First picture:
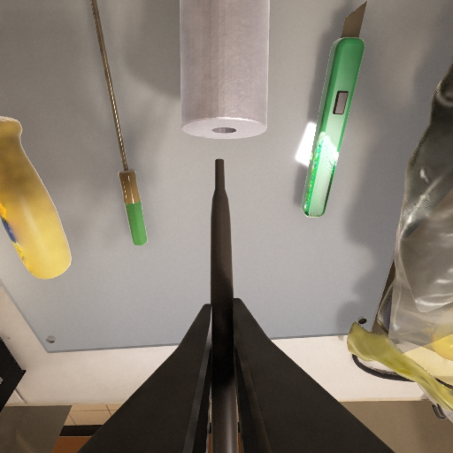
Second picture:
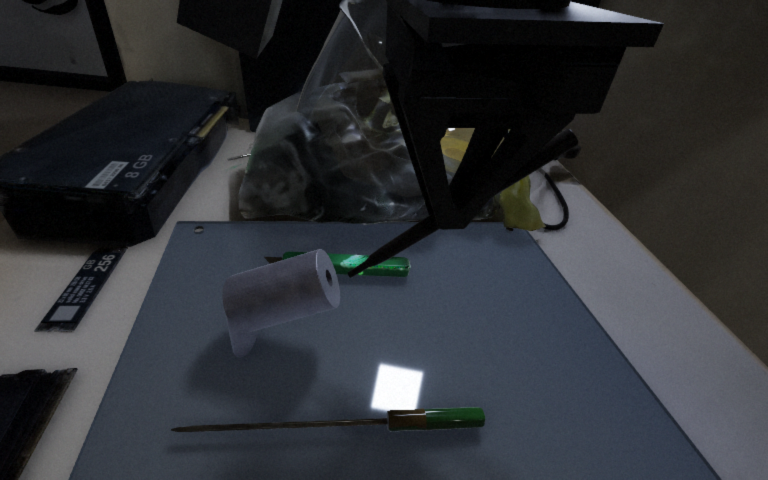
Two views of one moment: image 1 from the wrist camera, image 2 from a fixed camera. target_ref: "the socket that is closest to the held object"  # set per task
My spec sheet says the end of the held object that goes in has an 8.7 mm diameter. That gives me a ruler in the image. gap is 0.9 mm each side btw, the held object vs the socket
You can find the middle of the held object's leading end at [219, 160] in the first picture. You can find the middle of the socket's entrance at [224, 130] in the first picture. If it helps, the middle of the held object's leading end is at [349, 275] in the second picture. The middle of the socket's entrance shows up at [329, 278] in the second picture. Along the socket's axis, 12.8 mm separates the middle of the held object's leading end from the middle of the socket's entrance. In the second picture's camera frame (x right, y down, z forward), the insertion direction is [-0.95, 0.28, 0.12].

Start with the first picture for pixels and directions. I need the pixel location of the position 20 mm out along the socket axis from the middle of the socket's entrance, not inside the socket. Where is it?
[224, 177]
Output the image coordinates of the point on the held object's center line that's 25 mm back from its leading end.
[220, 216]
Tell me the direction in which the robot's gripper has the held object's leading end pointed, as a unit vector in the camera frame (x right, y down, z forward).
[-0.02, -0.98, 0.21]
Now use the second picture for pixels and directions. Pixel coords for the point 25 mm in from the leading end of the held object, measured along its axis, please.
[383, 253]
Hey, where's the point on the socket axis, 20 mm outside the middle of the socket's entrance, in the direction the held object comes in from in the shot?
[360, 268]
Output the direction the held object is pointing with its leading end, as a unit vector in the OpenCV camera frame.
[-0.81, 0.51, 0.29]
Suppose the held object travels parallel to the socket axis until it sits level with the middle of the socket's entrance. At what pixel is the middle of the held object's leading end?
[329, 280]
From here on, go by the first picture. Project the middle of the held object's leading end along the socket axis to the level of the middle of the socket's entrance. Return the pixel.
[219, 130]
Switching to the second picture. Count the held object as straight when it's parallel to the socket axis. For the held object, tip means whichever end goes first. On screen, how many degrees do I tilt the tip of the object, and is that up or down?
14°, up
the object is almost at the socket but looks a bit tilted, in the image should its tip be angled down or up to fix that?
its tip should be angled up.
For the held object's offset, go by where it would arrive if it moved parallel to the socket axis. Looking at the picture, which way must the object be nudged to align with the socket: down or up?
Up
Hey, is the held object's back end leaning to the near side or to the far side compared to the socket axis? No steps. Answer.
Near side
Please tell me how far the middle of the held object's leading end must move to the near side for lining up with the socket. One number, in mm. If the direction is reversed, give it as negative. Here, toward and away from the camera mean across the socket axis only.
-1
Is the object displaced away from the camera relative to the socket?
No
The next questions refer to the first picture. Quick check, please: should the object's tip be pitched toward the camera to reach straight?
Yes
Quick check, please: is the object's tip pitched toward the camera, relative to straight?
No
